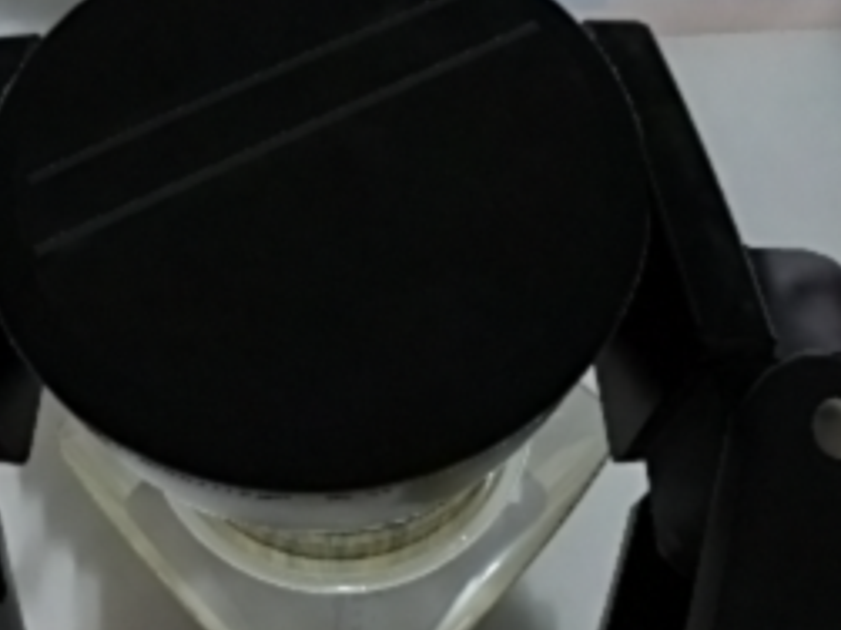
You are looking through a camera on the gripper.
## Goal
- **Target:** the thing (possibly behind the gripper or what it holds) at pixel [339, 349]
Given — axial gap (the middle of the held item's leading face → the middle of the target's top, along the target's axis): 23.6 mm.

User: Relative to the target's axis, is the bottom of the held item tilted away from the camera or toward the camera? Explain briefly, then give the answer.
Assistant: If it were straight, the held item would be seen about 32° from end-on
It's seen about 29° from end-on
Its top leans 32 - 29 = 3° toward the camera, so its bottom points away from the camera
=> away

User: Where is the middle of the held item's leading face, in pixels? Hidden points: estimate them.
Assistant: (315, 249)

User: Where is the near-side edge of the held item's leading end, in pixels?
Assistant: (318, 534)

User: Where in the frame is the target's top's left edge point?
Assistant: (143, 352)

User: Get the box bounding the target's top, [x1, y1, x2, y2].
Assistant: [144, 188, 535, 546]

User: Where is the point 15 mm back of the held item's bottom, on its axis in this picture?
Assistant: (310, 161)

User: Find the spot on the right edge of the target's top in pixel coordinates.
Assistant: (533, 340)

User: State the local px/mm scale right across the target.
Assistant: 8.1

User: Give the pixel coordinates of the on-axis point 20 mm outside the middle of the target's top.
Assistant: (339, 267)

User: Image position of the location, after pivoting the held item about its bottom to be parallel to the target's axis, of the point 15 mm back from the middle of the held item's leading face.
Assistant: (309, 153)

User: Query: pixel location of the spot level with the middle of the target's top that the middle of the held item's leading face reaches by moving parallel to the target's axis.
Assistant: (320, 350)
